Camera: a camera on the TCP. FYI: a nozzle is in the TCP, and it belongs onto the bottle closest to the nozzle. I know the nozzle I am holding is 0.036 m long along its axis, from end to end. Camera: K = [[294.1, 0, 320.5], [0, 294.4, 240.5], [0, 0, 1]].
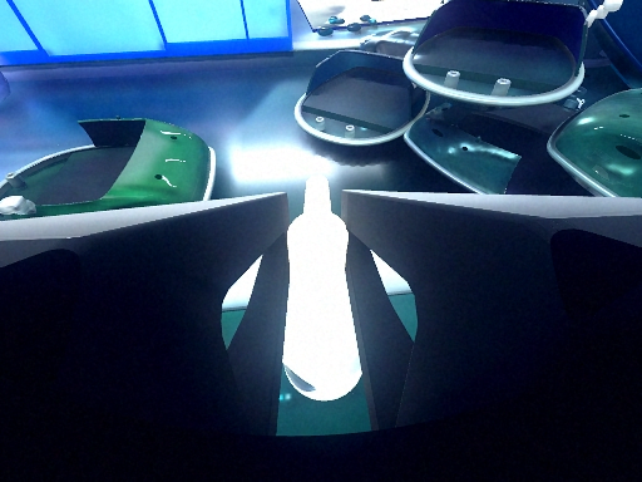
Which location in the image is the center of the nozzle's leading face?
(317, 271)
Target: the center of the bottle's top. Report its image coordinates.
(326, 299)
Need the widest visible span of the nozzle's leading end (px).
55
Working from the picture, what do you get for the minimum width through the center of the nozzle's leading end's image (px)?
45
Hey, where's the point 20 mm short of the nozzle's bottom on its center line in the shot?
(315, 228)
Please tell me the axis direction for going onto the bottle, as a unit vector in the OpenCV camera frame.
[0.01, 0.63, 0.77]
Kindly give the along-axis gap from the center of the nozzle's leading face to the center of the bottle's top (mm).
26
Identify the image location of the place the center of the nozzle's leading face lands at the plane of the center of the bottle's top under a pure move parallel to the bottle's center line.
(319, 308)
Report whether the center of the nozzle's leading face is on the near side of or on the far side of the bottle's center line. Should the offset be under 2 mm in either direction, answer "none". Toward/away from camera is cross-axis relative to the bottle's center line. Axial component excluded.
Near side
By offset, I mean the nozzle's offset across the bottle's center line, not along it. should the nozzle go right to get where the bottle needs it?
yes
